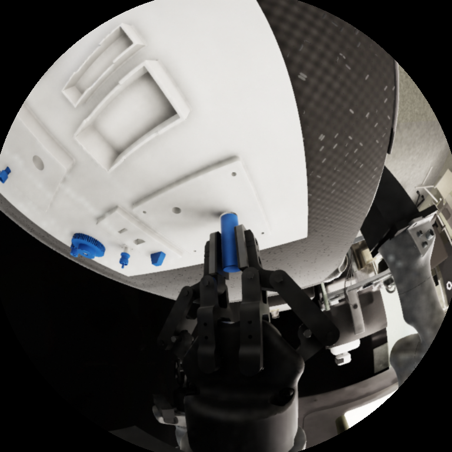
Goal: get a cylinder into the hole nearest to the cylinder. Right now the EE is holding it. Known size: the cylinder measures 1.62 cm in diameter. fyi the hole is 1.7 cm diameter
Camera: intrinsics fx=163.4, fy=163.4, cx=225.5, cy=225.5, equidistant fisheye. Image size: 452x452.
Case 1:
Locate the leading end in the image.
(229, 218)
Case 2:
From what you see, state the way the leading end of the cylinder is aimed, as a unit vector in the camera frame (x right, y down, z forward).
[-0.05, -0.82, 0.57]
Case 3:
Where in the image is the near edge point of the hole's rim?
(228, 211)
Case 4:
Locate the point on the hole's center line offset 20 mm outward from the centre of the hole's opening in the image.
(230, 235)
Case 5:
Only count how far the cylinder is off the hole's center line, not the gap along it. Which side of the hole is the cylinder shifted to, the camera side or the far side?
The camera side, 3.9 mm.
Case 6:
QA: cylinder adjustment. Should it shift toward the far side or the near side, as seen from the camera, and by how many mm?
Far side, 3.9 mm
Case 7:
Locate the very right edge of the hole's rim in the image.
(237, 217)
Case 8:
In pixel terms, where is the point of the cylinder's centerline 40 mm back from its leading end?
(232, 258)
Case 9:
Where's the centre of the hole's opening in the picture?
(228, 217)
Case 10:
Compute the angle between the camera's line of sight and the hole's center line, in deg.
52°
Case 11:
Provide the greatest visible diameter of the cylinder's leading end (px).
17 px
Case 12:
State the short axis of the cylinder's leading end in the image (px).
11 px
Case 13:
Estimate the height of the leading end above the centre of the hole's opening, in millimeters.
4.0 mm
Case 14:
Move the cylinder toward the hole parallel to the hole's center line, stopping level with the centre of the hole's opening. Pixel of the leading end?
(228, 215)
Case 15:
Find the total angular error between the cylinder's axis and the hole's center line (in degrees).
0°
